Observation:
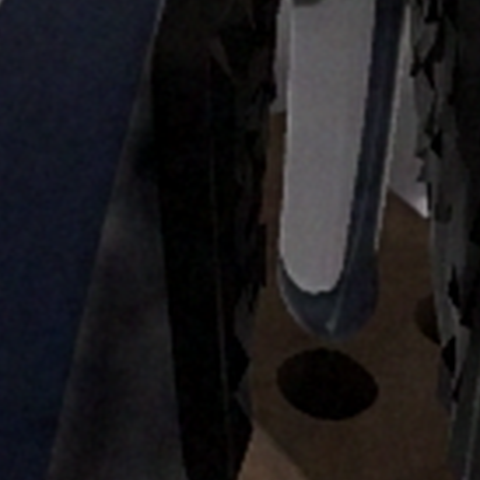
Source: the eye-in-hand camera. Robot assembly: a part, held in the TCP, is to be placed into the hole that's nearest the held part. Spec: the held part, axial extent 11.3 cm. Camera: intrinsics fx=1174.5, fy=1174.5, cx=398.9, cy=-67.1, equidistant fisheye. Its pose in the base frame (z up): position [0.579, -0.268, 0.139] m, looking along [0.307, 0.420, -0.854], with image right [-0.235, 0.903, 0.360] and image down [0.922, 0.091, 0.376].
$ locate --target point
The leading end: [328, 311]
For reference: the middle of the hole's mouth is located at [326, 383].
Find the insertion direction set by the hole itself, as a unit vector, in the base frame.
[0.98, 0.20, 0.00]

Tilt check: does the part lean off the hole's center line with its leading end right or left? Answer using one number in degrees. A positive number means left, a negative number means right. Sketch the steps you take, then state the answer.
Leading end at [328, 311]
30 mm back along its center line: [335, 112]
If it were straight, that would be at [334, 59]
The difference has a component of 2.3 px right
At about 11.42 px/mm, that's 2.3 / 11.42 = 0.2 mm
Its back end leans asin(0.2 / 30) = 0° that way
Answer: 0

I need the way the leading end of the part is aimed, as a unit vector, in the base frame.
[0.93, 0.27, -0.24]

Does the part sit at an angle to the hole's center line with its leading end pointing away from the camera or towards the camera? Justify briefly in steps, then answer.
Leading end at [328, 311]
30 mm back along its center line: [335, 112]
If it were straight, that would be at [334, 59]
The difference has a component of 43.2 px towards the camera
At about 5.72 px/mm, that's 43.2 / 5.72 = 7.6 mm
Its back end leans asin(7.6 / 30) = 15° that way, so its leading end points away from the camera
Answer: Away

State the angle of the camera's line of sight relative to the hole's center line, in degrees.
45 deg

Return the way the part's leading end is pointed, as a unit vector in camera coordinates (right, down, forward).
[-0.06, 0.79, 0.60]

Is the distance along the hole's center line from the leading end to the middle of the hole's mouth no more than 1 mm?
No

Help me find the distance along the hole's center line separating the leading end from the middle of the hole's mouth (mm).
10.7 mm

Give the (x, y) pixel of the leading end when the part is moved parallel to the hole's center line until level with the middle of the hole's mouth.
[326, 383]

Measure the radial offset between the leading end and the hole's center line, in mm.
0.0 mm
